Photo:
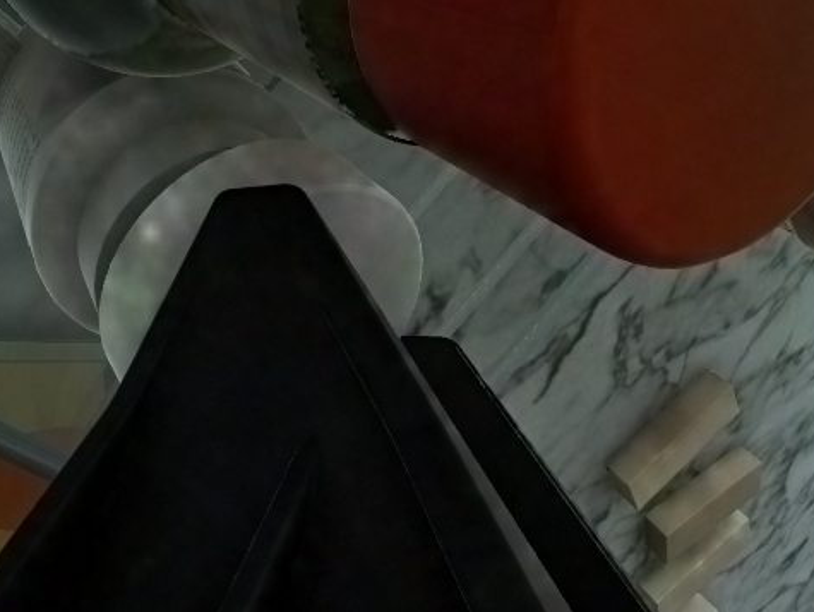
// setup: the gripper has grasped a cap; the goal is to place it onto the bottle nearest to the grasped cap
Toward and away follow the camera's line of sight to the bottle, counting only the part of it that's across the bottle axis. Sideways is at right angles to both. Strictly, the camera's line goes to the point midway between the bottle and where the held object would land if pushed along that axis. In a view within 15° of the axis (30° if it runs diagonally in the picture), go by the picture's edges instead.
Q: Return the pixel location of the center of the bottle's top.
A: (224, 265)
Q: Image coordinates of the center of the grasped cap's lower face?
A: (246, 273)
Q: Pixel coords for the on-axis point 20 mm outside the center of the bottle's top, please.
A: (274, 335)
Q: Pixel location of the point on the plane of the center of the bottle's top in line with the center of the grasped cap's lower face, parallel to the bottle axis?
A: (234, 258)
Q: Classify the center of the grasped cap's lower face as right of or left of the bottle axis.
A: Right
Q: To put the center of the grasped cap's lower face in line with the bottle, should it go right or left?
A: Left
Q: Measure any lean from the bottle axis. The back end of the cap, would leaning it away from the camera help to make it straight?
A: No
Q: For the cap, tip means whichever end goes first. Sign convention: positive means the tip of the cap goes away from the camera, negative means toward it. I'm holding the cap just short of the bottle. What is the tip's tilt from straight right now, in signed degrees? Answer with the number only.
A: -9
